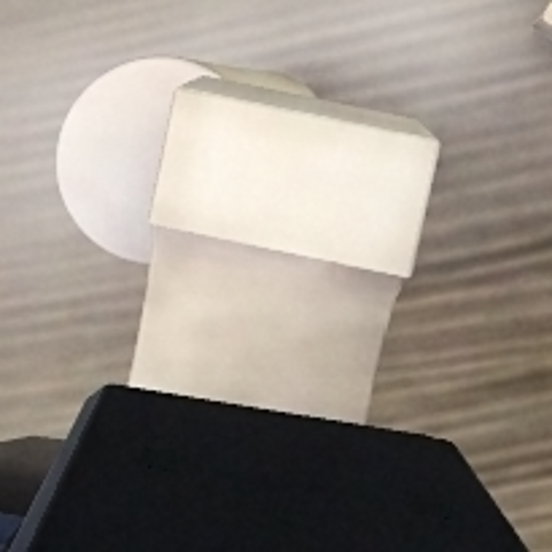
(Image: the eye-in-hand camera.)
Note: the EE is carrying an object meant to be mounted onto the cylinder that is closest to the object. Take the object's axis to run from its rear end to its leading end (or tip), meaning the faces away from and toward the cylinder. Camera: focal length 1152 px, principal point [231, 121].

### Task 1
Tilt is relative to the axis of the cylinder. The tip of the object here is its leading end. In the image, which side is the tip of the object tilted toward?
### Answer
Left

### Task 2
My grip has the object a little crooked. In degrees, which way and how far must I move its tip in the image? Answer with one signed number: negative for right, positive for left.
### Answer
-7°

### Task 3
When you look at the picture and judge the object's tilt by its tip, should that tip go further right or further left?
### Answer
The tip should go further right.

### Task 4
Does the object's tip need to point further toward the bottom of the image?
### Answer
Yes

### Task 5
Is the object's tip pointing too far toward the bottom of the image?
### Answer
No

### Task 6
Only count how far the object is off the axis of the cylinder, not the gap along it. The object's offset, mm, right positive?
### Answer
15.7 mm

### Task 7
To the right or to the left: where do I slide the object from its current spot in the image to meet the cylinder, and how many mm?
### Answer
To the left, 15.7 mm

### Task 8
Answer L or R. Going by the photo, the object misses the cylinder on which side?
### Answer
R

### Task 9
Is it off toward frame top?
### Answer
No

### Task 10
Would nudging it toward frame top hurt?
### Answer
No
